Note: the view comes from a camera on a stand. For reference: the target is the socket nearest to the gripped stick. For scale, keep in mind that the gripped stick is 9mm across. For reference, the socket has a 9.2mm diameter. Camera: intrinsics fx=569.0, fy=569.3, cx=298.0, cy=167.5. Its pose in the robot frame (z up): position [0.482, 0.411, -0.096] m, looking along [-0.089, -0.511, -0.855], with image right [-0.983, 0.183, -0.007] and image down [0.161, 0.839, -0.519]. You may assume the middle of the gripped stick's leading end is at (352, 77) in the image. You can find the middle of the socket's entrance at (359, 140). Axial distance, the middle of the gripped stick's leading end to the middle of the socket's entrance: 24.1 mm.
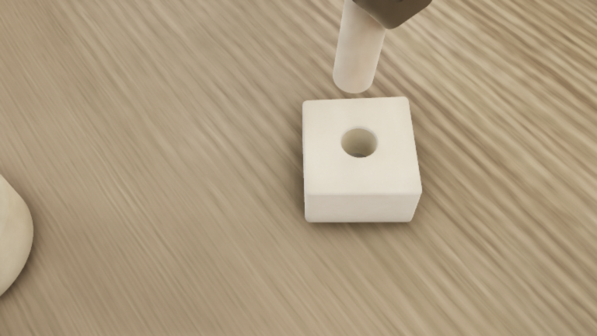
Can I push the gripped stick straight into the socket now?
Not yet. Swing the gripped stick's back end 4° left and 2° away from the camera, pivoting on its bottom. Move the gripped stick 4 mm right. Then push it straight in.
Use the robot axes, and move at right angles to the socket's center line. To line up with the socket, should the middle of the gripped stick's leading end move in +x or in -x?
-x
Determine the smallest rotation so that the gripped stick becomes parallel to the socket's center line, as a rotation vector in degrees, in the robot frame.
[3, 3, 0]
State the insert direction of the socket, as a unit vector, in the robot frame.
[0.00, 0.00, -1.00]
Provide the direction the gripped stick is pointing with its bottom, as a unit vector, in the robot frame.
[0.05, -0.05, -1.00]
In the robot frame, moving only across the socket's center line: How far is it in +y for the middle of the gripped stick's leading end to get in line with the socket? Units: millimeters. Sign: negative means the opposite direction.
+1
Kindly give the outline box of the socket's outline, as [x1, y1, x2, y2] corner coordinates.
[340, 125, 377, 156]
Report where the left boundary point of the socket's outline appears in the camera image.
(340, 138)
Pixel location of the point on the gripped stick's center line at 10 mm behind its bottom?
(358, 48)
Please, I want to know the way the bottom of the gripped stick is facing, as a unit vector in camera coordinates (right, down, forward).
[-0.05, 0.48, 0.88]
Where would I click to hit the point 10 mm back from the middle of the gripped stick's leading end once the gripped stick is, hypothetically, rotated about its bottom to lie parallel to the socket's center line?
(356, 46)
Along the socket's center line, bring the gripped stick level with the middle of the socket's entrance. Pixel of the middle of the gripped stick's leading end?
(345, 138)
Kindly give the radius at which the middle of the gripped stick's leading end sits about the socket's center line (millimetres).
4 mm
